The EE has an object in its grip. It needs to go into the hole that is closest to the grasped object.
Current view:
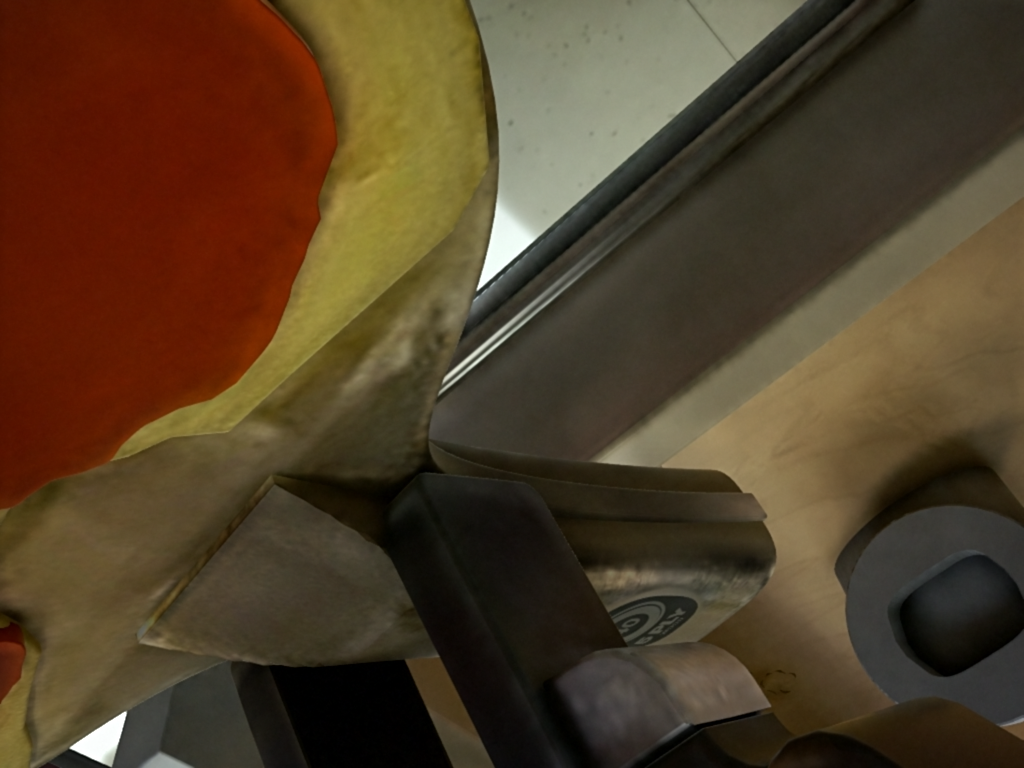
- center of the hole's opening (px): [954, 613]
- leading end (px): [692, 561]
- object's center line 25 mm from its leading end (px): [615, 556]
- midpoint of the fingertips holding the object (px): [377, 570]
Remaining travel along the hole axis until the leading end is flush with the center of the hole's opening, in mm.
Can't tell exactly from nearly end-on: probably 128 to 161 mm. A side view would settle it.
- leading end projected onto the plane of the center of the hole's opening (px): [913, 611]
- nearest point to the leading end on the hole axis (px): [752, 562]
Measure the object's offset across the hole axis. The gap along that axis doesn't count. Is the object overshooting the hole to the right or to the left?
left
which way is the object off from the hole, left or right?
left
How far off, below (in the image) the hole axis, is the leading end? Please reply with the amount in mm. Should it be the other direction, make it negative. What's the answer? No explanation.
-1.0
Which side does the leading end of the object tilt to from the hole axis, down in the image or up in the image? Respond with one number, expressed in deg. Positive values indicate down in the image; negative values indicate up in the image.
-3
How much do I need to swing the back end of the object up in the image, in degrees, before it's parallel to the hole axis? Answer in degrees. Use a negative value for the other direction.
3
